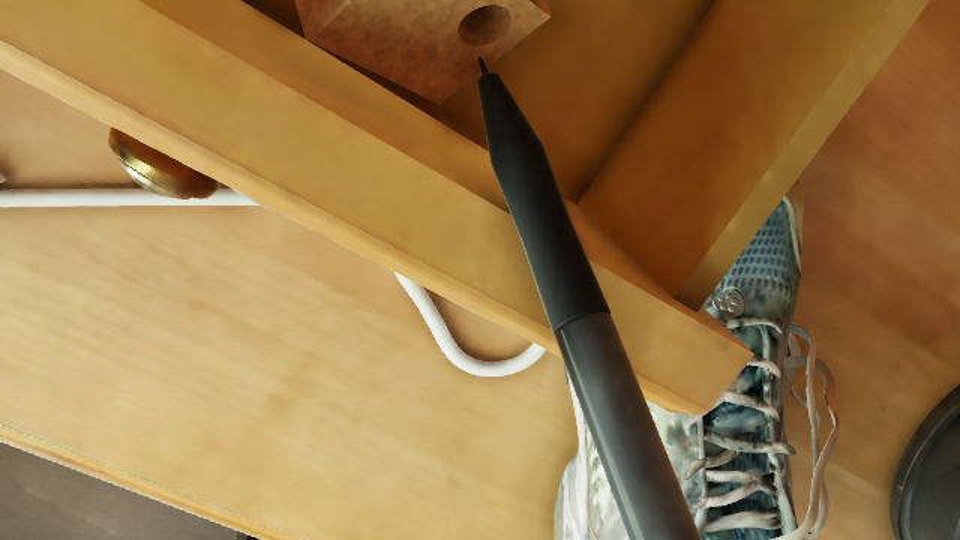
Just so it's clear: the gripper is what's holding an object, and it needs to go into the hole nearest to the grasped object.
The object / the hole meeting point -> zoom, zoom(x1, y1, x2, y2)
zoom(360, 0, 640, 280)
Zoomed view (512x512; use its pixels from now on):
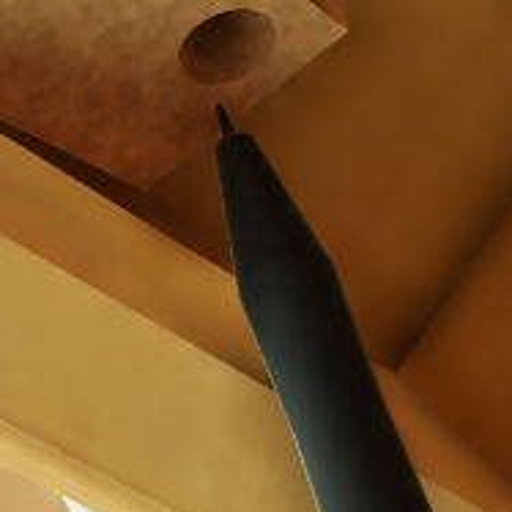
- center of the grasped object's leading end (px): [217, 104]
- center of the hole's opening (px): [227, 47]
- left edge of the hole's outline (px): [179, 68]
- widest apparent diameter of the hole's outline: 104 px
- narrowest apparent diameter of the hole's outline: 67 px
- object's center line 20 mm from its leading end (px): [287, 278]
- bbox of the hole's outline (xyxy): [178, 9, 276, 83]
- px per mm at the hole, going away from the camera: 7.0
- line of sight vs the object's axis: 54°
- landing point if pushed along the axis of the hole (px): [205, 73]
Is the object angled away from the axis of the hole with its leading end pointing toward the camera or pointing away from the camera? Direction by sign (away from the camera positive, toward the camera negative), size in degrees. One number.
0
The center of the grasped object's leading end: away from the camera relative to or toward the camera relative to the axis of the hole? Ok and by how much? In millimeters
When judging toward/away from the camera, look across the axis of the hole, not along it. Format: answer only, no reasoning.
2.2 mm away
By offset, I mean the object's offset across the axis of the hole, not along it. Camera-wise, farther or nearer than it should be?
Farther
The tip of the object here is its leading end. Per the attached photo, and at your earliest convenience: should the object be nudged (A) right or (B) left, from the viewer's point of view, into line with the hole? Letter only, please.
A
